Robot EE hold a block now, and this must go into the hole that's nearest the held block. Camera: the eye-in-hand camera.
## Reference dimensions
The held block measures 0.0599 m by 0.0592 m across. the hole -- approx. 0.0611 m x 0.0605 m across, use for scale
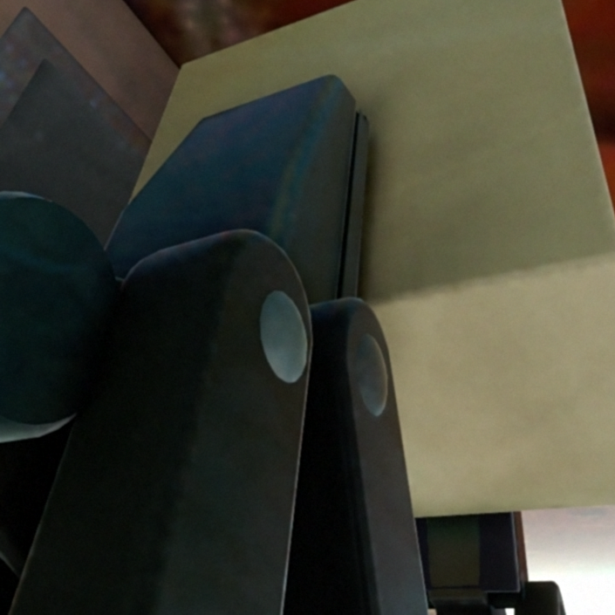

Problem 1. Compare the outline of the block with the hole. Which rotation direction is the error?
Counterclockwise
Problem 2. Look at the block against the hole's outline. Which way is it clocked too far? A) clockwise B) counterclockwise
B
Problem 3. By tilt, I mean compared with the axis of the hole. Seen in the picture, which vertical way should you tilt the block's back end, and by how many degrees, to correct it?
Up, 10°
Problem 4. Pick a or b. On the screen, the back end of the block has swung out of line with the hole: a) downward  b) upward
a
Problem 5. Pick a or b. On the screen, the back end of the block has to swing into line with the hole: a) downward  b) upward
b
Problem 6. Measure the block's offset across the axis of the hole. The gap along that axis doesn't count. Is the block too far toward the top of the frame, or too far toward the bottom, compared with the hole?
Too far toward the bottom
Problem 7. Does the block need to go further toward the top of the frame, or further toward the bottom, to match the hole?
Further toward the top
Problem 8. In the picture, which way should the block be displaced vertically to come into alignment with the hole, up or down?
Up
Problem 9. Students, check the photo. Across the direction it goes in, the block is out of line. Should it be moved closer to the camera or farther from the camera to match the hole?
Closer
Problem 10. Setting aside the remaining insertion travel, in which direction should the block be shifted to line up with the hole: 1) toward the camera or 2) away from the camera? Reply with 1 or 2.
1
